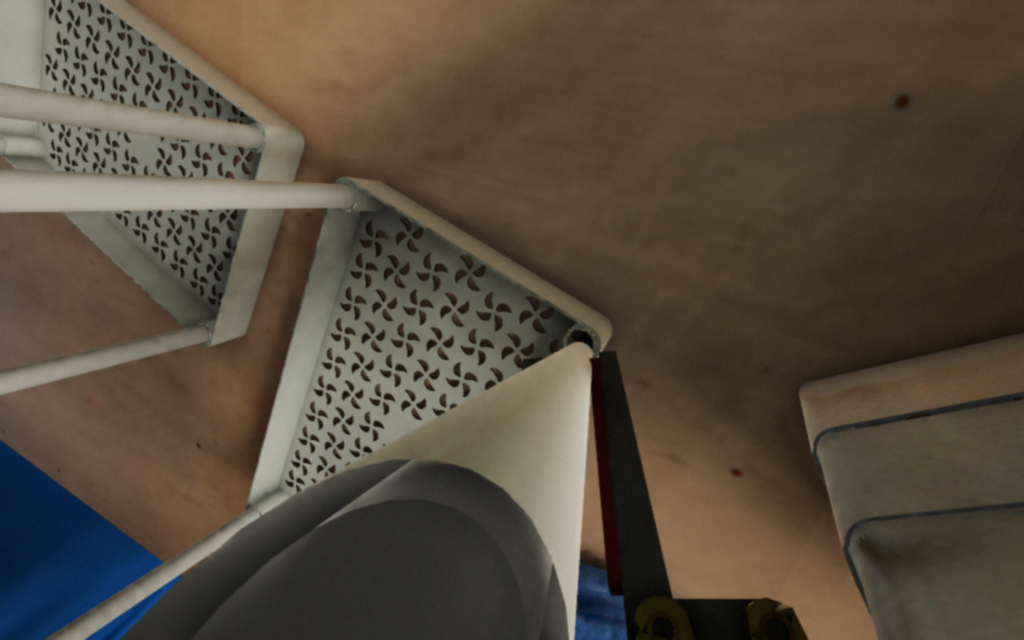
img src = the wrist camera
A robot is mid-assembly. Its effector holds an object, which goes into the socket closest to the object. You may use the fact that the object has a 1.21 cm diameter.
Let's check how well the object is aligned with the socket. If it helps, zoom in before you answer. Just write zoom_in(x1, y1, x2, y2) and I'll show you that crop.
zoom_in(520, 290, 630, 400)
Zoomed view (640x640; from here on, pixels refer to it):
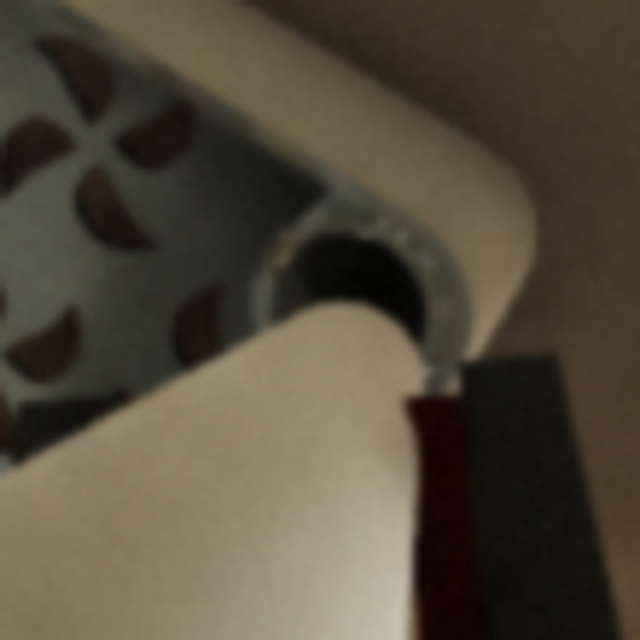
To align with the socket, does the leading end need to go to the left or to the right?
Left
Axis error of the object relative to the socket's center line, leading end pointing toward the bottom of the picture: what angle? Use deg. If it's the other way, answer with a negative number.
15
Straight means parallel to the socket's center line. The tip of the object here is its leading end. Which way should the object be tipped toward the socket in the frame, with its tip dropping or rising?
rising
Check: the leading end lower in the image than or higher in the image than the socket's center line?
Lower
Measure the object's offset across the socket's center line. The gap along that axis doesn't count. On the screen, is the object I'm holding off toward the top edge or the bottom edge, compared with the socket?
bottom
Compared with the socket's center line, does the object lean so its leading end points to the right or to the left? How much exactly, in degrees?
Left, 13°
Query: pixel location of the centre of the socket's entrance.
(346, 310)
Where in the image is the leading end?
(342, 382)
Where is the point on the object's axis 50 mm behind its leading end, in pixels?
(313, 427)
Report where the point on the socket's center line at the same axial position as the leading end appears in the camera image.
(308, 347)
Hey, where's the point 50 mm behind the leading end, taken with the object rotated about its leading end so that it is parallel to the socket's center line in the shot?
(103, 628)
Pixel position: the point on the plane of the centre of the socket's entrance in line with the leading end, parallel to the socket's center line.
(379, 343)
